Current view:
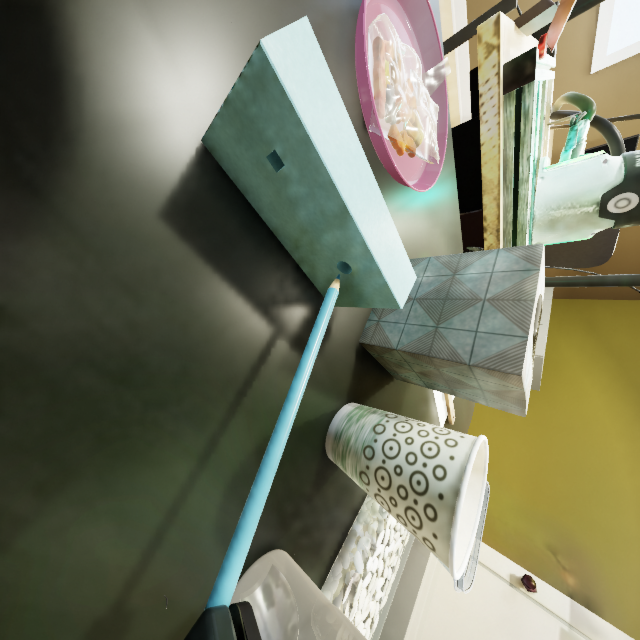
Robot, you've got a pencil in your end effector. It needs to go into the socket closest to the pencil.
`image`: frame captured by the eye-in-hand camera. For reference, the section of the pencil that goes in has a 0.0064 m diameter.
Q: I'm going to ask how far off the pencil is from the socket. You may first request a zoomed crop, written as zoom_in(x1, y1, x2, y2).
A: zoom_in(290, 210, 390, 310)
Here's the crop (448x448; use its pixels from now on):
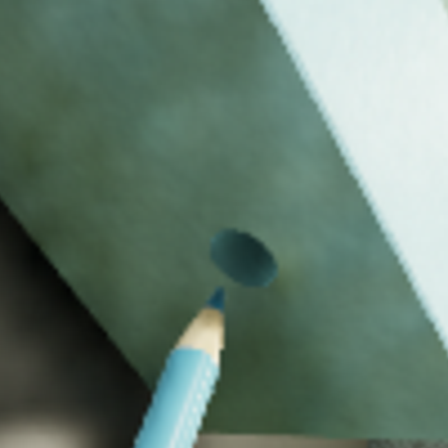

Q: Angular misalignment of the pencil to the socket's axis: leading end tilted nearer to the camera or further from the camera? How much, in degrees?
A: further, 8°

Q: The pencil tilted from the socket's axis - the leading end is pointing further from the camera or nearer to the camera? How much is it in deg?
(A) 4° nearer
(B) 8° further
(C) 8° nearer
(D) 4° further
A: B

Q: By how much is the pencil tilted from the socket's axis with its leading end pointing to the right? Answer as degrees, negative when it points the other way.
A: -10

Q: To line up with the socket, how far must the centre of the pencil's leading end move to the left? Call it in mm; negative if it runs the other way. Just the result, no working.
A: 0

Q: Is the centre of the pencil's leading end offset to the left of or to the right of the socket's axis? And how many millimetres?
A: 0 mm
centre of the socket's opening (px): (242, 259)
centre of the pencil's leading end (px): (221, 288)
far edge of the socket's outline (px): (230, 278)
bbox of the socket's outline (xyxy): [208, 229, 277, 287]
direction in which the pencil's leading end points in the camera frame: [0.30, -0.81, 0.50]
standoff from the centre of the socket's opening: 6 mm
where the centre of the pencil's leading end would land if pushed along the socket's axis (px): (240, 259)
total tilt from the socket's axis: 13°
